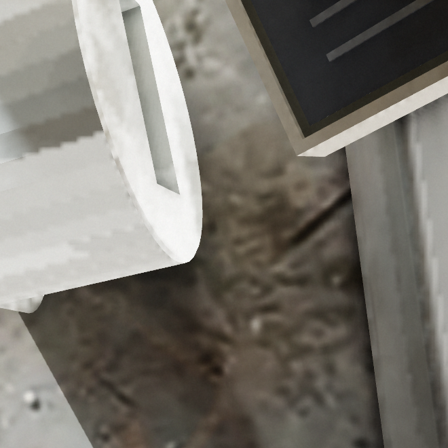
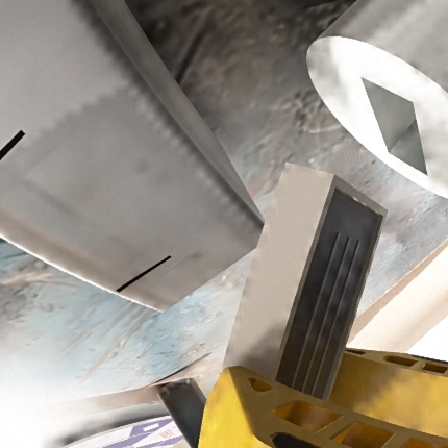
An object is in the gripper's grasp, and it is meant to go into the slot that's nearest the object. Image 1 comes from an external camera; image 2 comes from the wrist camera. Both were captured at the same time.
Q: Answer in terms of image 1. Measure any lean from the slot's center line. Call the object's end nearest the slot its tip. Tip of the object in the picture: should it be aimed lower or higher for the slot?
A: higher

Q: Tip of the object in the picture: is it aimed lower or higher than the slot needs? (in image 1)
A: lower

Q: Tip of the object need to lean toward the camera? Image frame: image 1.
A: Yes

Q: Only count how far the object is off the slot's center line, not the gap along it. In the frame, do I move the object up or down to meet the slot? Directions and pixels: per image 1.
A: up

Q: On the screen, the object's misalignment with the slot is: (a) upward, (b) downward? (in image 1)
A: (b) downward

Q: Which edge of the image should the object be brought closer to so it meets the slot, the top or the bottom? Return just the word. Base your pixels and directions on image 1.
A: top
